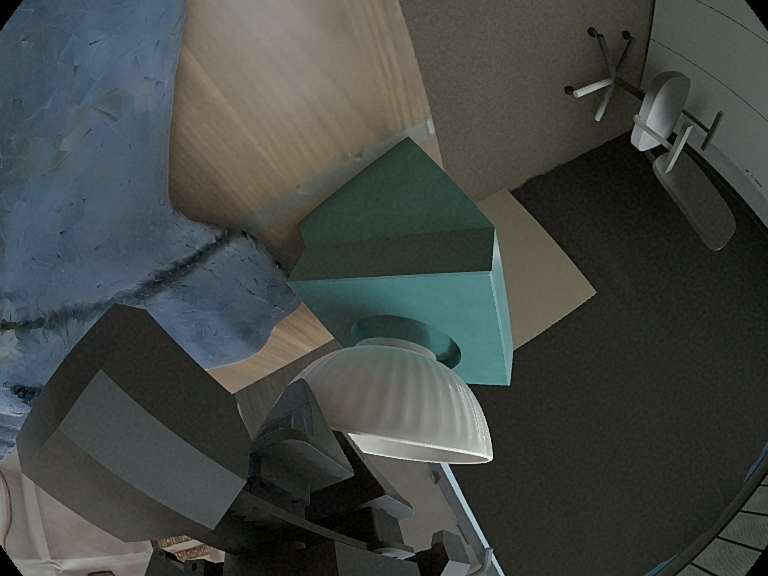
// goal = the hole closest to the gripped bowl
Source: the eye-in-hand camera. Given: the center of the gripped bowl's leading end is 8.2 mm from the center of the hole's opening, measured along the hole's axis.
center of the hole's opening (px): (405, 348)
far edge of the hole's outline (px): (398, 368)
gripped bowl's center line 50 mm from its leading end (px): (382, 426)
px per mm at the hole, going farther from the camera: 0.6
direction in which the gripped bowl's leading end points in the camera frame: [0.18, -0.82, 0.54]
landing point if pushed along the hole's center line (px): (398, 345)
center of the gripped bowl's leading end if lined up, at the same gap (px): (402, 358)

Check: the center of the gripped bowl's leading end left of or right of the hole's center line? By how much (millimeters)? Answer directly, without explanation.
left, 4.9 mm

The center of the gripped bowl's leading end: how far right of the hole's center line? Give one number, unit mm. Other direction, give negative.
-4.9

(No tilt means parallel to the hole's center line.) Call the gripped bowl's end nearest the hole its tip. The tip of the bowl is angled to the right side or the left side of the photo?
It is angled to the left side.

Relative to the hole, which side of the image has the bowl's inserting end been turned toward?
Left

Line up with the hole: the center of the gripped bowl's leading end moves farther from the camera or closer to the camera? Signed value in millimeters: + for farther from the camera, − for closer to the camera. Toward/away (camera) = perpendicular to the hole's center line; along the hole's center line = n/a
+1.3

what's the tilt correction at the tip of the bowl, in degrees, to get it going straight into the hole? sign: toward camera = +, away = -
-3.5°

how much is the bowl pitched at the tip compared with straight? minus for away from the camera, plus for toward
+3.5°
